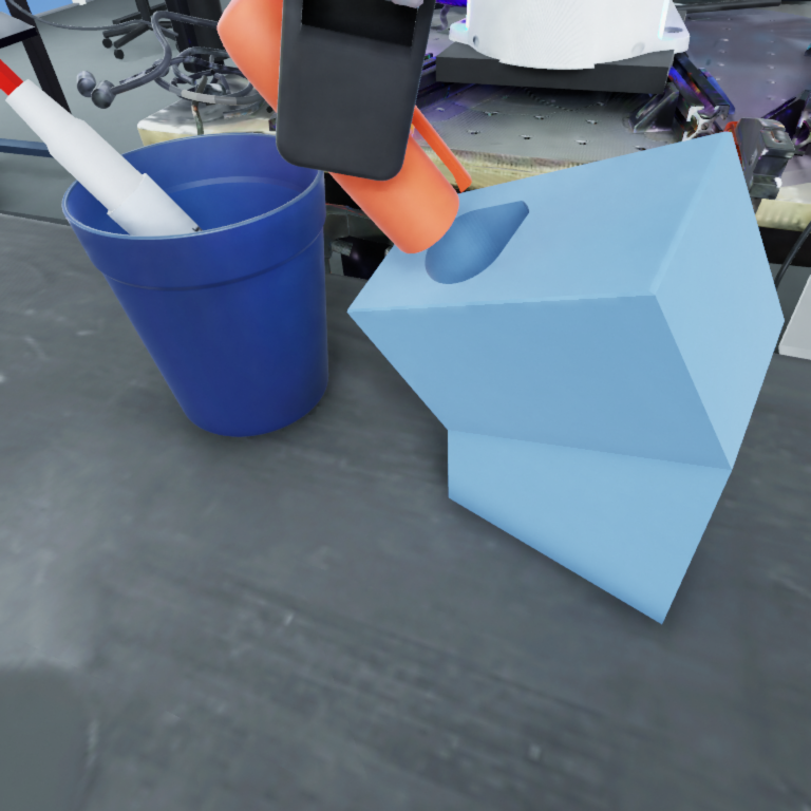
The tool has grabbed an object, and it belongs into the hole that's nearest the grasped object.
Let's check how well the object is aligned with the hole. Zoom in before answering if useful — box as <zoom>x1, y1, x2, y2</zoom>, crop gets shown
<zoom>130, 0, 610, 480</zoom>
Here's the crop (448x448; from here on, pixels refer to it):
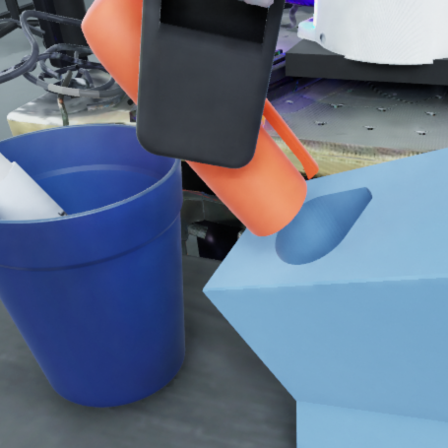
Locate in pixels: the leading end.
[280, 202]
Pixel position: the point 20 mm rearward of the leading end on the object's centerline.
[220, 134]
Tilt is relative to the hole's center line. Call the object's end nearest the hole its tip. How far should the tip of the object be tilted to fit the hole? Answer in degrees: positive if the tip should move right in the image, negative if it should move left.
-7°
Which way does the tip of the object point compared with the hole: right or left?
Right
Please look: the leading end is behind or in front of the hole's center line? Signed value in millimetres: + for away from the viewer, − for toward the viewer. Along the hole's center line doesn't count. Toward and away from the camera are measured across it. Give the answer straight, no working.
+1.6
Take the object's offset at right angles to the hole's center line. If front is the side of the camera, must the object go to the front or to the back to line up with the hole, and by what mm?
To the front, 1.6 mm.
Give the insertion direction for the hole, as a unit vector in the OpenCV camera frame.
[0.54, 0.61, 0.57]
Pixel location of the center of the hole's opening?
[316, 225]
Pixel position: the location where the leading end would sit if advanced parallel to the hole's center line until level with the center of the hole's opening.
[300, 233]
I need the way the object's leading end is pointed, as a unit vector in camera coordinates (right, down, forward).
[0.64, 0.54, 0.55]
